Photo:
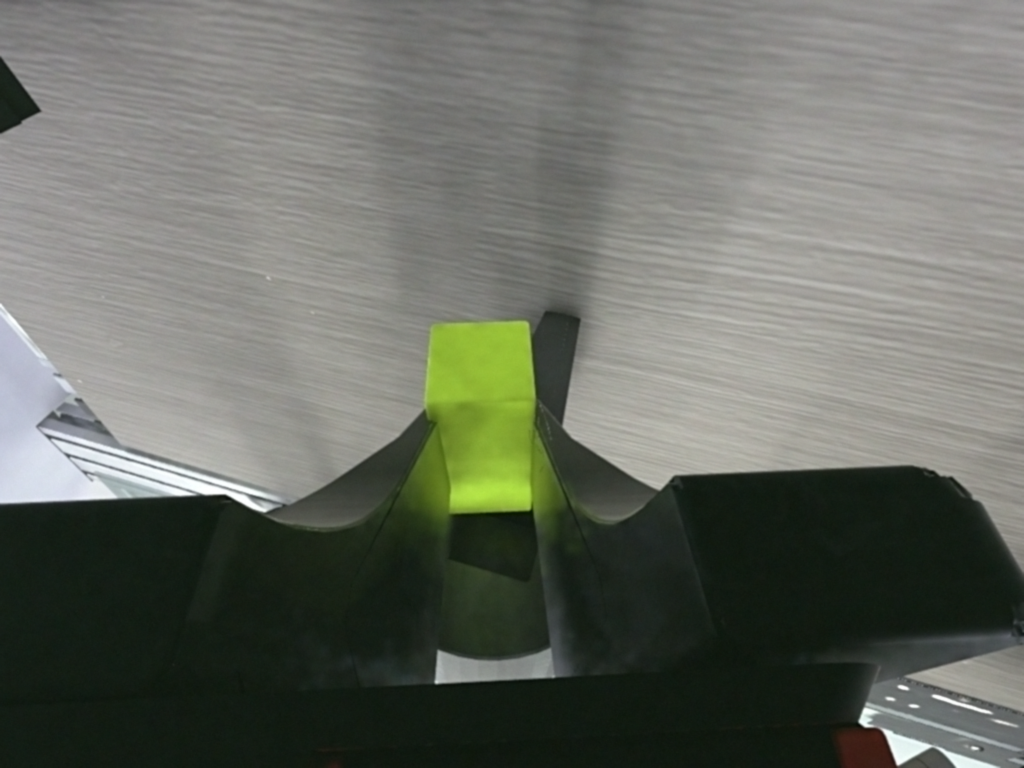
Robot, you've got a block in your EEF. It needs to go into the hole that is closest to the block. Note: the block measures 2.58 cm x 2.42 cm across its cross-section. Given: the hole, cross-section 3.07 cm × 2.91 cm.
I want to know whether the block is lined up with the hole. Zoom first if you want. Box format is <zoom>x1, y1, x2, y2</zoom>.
<zoom>250, 260, 650, 660</zoom>
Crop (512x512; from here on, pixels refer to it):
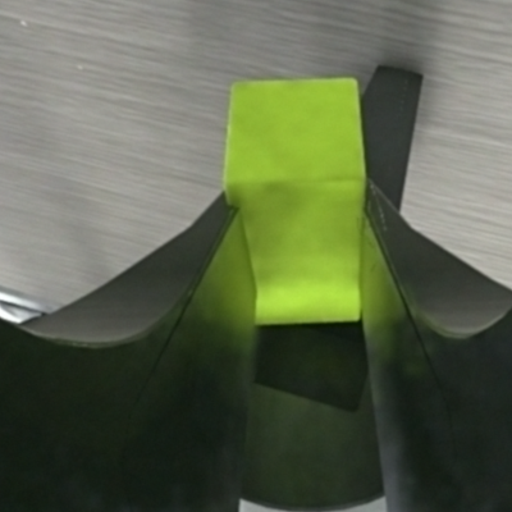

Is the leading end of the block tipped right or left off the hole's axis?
Right

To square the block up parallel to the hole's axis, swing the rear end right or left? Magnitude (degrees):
Right, 3°

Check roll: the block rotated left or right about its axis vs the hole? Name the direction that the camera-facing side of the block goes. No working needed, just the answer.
Right

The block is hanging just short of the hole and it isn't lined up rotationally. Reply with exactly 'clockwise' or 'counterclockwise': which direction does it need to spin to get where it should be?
clockwise

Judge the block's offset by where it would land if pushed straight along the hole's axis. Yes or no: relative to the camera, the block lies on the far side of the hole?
Yes

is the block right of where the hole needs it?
no

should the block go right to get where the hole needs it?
yes
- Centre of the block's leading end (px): (305, 274)
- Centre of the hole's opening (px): (312, 330)
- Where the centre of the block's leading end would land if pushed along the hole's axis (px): (305, 280)
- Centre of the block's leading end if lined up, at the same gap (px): (312, 324)
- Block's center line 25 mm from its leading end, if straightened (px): (306, 210)
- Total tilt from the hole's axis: 3°
